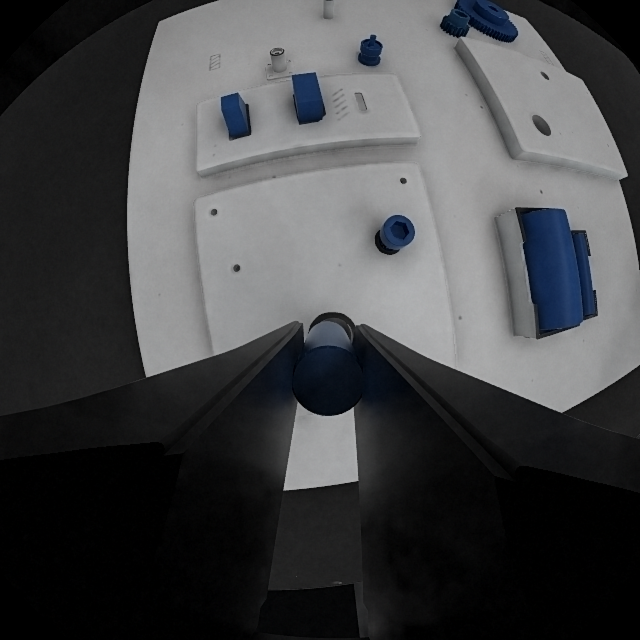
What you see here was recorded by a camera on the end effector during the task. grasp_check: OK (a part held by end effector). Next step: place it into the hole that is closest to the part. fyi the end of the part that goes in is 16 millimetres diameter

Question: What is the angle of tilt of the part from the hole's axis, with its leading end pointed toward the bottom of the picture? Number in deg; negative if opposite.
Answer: -3
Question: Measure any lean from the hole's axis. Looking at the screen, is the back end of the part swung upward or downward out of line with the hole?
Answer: downward
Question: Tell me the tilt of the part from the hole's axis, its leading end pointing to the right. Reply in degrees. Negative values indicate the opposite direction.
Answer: 1
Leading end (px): (327, 341)
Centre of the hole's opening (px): (333, 337)
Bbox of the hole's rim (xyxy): [313, 317, 352, 357]
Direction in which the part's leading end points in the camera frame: [0.02, -0.10, 0.99]
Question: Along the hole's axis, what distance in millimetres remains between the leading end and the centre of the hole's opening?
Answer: Hard to tell from nearly end-on: probably 6 to 19 mm. A look from the side would help.
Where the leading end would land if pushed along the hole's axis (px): (326, 338)
